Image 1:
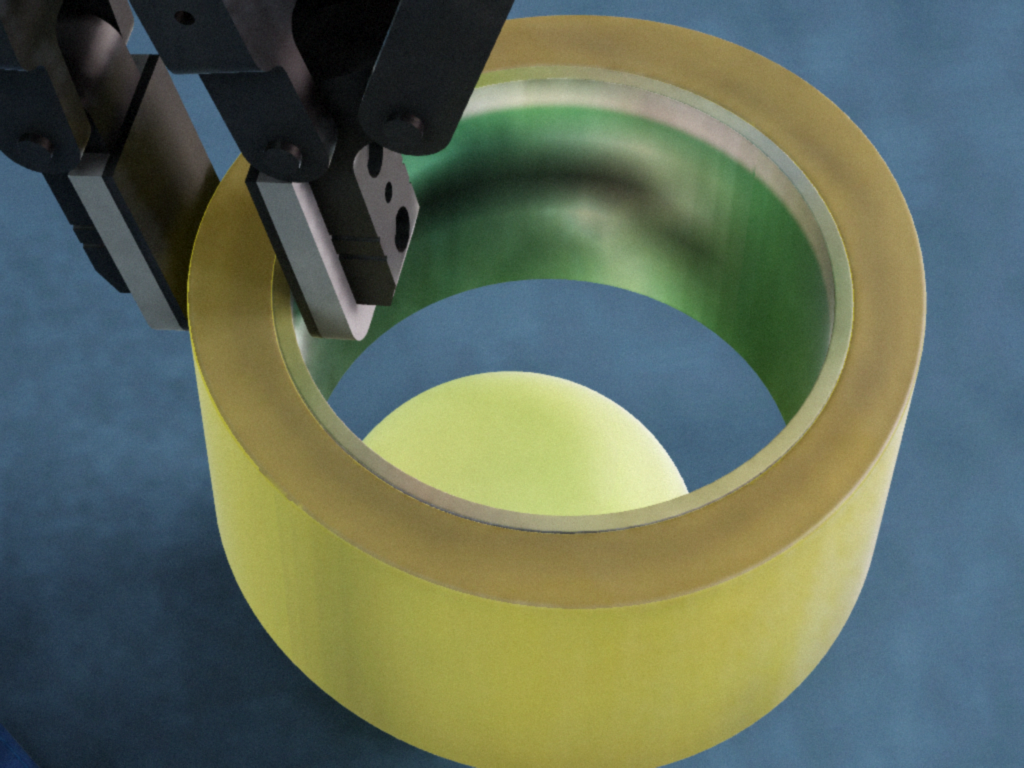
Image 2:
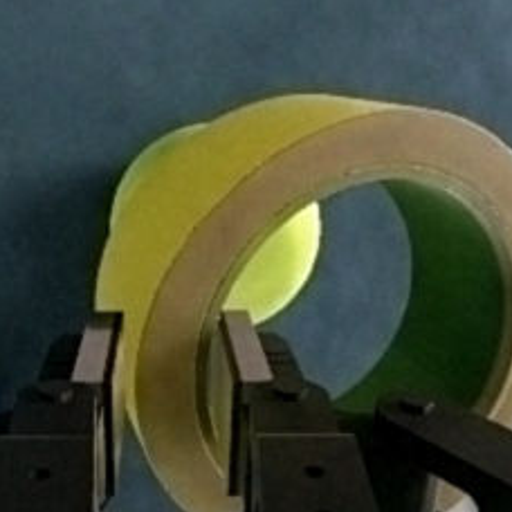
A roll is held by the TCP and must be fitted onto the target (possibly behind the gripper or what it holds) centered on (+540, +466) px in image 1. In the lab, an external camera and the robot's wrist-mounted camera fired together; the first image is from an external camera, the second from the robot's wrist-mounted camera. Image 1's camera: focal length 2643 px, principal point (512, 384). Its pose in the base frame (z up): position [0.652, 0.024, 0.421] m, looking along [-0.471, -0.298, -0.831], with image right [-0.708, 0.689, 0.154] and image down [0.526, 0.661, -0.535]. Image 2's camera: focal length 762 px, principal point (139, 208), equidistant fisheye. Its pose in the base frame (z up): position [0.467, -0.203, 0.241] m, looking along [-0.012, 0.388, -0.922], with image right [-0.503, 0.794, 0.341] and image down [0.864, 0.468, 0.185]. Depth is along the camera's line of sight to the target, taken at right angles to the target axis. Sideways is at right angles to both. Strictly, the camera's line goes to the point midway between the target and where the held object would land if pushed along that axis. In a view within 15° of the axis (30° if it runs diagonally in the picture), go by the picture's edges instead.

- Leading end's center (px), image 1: (554, 473)
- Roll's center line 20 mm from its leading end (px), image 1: (557, 400)
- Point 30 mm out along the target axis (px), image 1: (573, 365)
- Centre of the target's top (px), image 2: (264, 252)
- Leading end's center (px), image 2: (290, 288)
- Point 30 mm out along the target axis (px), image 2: (324, 281)
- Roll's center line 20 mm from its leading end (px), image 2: (322, 312)
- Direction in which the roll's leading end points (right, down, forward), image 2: [-0.20, -0.19, 0.96]
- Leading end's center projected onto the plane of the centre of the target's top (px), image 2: (270, 277)
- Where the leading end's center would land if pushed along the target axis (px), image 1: (542, 509)
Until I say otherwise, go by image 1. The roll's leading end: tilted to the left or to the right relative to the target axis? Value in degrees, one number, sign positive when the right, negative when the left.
+8.2
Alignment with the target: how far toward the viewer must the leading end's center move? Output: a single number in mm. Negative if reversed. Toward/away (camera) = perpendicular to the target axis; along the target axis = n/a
-7.5
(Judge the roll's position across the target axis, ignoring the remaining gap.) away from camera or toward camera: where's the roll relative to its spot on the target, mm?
toward camera, 7.5 mm
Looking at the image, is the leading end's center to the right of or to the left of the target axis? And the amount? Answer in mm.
2.3 mm right
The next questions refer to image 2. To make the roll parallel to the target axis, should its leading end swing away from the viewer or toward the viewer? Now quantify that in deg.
7.2° toward
